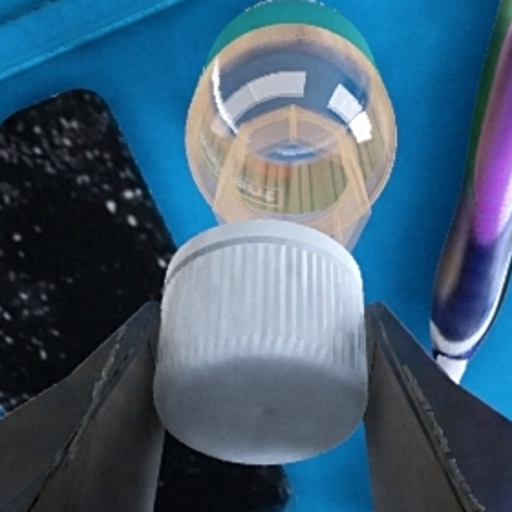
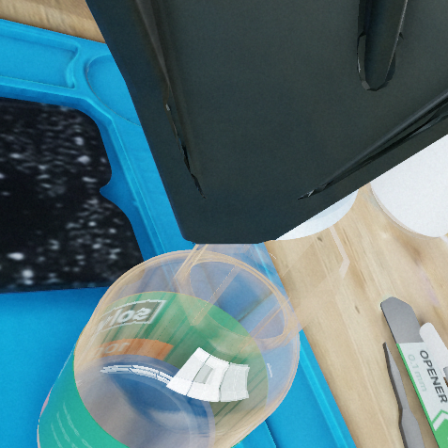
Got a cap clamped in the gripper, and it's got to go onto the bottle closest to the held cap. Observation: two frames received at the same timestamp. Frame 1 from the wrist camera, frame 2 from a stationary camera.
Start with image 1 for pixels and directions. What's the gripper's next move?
Swing the cap's rear end 24° to the near side, pivoting on its leading end. Shift the cap 4.4 mm right and 9.4 mm to the near side. Then guide it straight on.
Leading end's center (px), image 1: (263, 286)
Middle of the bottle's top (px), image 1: (291, 211)
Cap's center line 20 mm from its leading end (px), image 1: (260, 392)
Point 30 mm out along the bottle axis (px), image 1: (292, 291)
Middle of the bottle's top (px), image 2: (288, 240)
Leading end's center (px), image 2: (264, 167)
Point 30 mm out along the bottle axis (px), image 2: (382, 126)
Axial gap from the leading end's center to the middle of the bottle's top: 9.8 mm
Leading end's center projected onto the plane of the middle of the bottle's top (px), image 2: (239, 204)
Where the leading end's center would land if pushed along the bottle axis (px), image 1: (264, 261)
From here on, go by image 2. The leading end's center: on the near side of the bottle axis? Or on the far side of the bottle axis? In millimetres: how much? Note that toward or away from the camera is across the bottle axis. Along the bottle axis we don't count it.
Far side, 0.1 mm
